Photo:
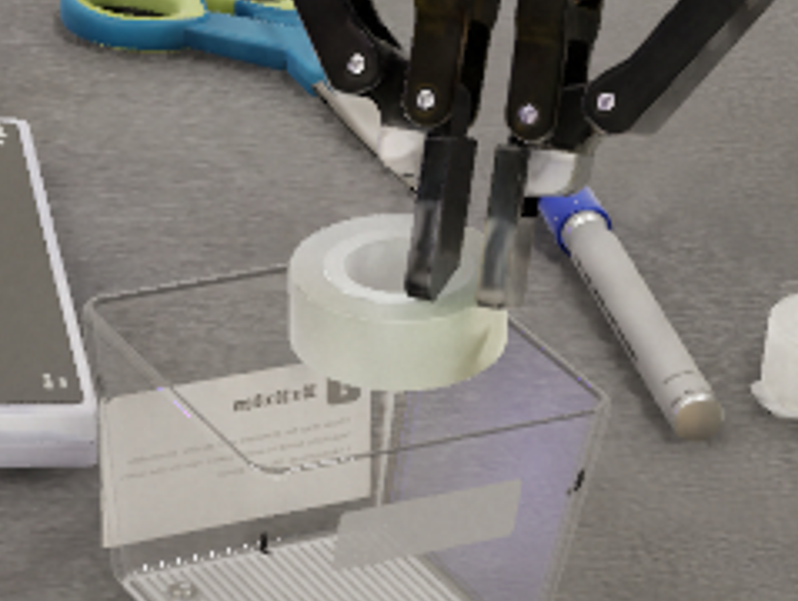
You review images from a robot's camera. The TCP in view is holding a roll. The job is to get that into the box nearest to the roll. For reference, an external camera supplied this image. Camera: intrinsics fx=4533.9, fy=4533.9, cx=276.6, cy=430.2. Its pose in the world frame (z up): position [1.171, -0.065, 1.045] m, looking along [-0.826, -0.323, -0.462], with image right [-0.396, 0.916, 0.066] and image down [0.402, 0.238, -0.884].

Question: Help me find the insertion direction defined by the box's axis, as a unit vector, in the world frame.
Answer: [0.00, 0.00, -1.00]
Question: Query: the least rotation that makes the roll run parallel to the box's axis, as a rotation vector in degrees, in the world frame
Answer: [-2, -5, 0]
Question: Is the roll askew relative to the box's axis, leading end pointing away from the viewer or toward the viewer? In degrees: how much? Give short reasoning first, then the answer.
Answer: Leading end at (398, 336)
10 mm back along its center line: (398, 300)
If it were straight, that would be at (401, 299)
The difference has a component of 1.2 px toward the viewer
At about 1.8 px/mm, that's 1.2 / 1.8 = 0.7 mm
Its back end leans asin(0.7 / 10) = 4° that way, so its leading end points away from the viewer
Final answer: 4° away
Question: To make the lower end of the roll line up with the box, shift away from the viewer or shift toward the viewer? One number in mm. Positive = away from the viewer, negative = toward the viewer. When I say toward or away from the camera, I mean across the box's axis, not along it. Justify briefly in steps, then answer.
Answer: Leading end at (398, 336), box at (344, 352)
Gap along the axis ≈ 6.8 mm
Pushed straight in, it lands at (396, 361)
Its miss has a component of 5.0 px toward the viewer
Scale that way ≈ 1.83 px/mm
Offset = 5.0 / 1.83 = 2.7 mm
Final answer: +2.7
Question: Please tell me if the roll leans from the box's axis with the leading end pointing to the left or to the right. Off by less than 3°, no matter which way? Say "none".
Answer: Right
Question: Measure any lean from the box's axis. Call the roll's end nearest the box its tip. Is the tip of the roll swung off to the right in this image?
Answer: Yes.
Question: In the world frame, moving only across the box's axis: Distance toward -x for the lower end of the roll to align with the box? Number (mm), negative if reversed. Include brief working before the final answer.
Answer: Move to the right ≈ -12.9 mm, along [-0.34, 0.94, 0.00]
Move away from the viewer ≈ 2.7 mm, along [-0.94, -0.34, 0.00]
x: -12.9 × -0.34 + 2.7 × -0.94 = 1.8 mm
Final answer: -1.8
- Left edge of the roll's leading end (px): (289, 333)
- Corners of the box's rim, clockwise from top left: (82, 300), (417, 243), (613, 404), (262, 472)
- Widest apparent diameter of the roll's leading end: 218 px
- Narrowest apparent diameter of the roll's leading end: 110 px
